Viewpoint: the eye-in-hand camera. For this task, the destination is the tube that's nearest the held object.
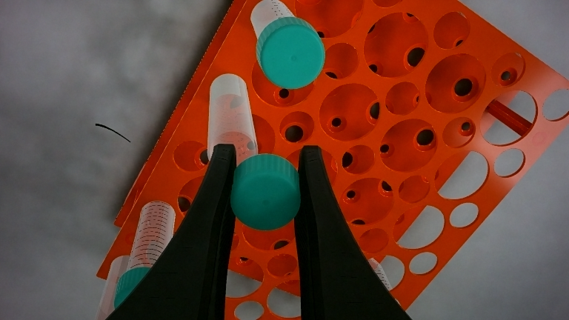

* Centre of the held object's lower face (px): (265, 184)
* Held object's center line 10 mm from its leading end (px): (265, 201)
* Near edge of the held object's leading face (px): (262, 153)
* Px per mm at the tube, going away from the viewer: 2.7
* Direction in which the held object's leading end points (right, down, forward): [-0.03, -0.43, 0.90]
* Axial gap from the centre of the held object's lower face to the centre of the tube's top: 18.0 mm
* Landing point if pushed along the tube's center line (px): (260, 158)
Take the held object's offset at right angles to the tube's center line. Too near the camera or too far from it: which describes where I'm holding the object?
Too far from it.
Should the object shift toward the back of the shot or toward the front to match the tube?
Toward the front
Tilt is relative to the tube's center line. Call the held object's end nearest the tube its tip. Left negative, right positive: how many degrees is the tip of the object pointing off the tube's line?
6°
